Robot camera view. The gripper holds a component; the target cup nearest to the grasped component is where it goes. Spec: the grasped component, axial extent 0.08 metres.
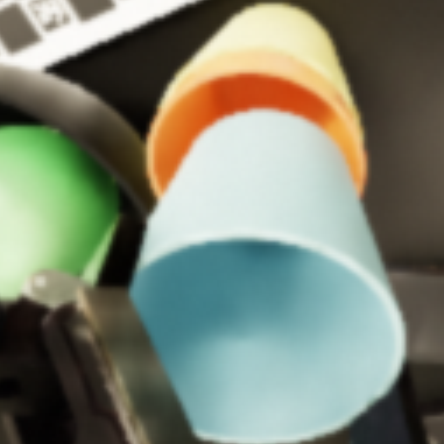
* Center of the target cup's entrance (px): (256, 171)
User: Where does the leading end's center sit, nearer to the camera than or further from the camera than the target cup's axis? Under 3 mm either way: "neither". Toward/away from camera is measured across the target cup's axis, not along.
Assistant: neither
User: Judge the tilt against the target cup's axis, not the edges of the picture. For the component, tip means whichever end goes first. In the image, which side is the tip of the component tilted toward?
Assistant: Left
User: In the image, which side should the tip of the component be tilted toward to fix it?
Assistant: Right
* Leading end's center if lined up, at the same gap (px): (255, 179)
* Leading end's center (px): (267, 183)
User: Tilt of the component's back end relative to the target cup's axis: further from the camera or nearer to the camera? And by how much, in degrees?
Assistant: Further, 1°
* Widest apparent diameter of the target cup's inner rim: 207 px
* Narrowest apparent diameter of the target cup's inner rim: 176 px
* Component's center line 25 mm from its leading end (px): (263, 225)
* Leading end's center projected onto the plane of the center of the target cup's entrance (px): (268, 174)
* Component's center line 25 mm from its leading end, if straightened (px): (261, 224)
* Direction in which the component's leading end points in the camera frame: [-0.02, -0.61, 0.79]
